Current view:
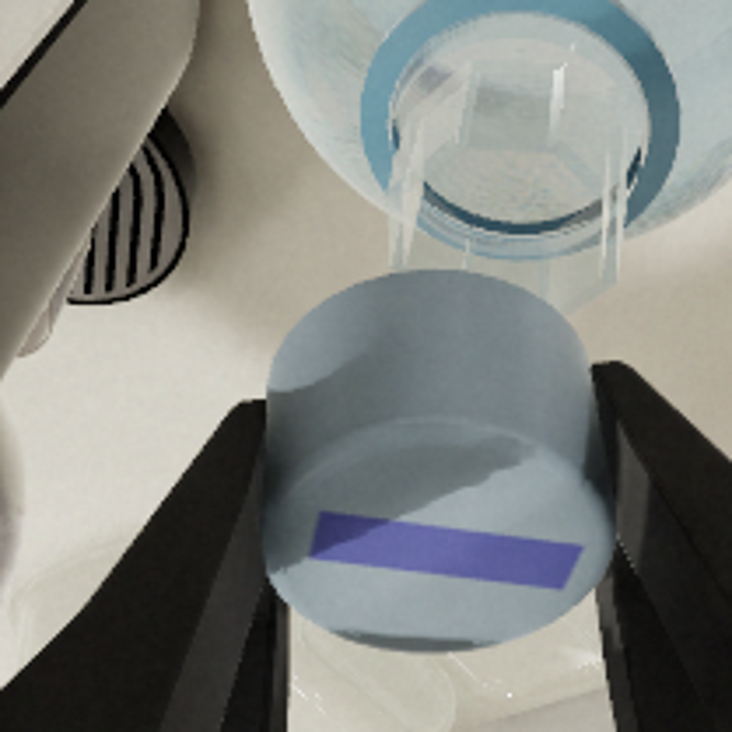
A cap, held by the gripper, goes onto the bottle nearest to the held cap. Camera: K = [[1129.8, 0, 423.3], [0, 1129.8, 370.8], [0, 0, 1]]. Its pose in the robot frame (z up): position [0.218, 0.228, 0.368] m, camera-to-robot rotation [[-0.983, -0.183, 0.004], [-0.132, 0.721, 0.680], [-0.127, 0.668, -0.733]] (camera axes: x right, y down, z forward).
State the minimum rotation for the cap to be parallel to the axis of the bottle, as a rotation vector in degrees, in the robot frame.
[-2, 9, 0]

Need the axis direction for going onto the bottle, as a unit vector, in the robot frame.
[0.00, 0.00, -1.00]

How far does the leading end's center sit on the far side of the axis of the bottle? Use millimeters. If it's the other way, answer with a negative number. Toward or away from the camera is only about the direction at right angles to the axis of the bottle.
+8.8

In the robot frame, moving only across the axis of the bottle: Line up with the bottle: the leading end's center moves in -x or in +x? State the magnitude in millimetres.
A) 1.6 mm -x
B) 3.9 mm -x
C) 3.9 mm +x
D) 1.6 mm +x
B

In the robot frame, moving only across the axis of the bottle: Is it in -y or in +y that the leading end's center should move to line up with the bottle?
-y

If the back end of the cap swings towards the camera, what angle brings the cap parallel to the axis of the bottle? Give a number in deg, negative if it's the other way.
-2

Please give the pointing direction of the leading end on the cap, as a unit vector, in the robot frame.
[0.16, 0.04, -0.99]

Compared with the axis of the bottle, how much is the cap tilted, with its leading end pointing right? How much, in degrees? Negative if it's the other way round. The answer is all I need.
-9

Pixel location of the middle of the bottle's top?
(503, 238)

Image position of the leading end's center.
(430, 400)

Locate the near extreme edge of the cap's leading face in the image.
(447, 268)

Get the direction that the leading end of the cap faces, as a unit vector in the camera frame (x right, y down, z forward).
[-0.04, -0.66, 0.75]

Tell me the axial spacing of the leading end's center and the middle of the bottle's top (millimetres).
13.3

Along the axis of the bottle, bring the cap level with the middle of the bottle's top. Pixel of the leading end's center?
(447, 305)
